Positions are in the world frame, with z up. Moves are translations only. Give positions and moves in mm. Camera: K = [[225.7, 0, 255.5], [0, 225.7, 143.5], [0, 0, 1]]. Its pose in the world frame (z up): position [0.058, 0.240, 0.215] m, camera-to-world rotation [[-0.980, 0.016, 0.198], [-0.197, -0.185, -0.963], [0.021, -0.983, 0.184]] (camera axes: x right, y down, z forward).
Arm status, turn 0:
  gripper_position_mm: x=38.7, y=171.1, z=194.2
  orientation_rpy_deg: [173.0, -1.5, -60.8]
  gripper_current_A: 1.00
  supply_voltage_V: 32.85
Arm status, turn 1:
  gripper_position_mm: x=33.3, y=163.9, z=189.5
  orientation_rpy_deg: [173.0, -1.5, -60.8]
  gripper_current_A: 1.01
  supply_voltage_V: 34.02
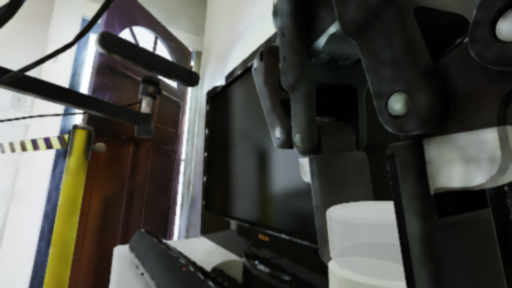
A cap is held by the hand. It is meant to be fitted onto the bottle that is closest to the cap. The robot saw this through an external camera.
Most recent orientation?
[173.0, -1.5, -60.8]
